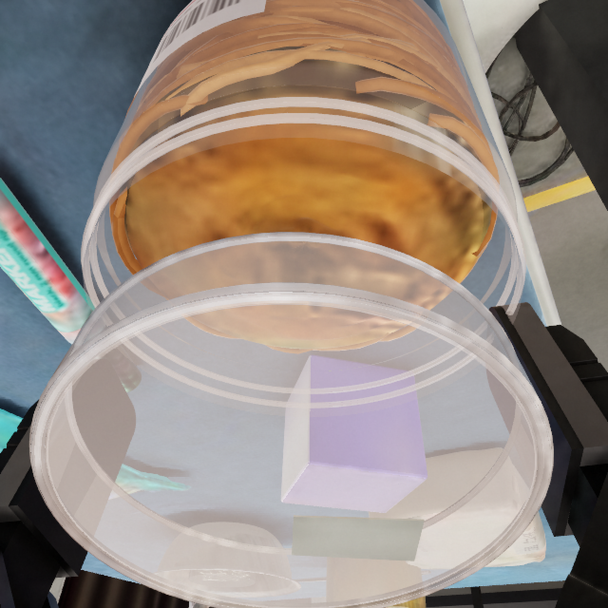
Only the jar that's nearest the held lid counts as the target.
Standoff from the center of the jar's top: 18.2 mm
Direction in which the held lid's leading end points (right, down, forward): [0.01, -0.57, 0.82]
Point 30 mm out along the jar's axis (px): (297, 467)
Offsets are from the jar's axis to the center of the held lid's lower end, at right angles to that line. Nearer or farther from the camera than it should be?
farther
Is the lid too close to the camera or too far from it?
Too far
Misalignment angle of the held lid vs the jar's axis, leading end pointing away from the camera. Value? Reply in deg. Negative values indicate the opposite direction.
16
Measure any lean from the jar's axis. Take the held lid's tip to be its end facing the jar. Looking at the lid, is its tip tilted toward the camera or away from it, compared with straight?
away
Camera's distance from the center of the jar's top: 9.3 cm
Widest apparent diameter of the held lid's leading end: 457 px
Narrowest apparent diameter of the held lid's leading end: 318 px
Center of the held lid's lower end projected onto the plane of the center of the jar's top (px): (296, 350)
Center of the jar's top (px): (302, 311)
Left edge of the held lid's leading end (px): (71, 424)
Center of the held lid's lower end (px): (293, 431)
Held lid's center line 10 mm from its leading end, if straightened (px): (291, 485)
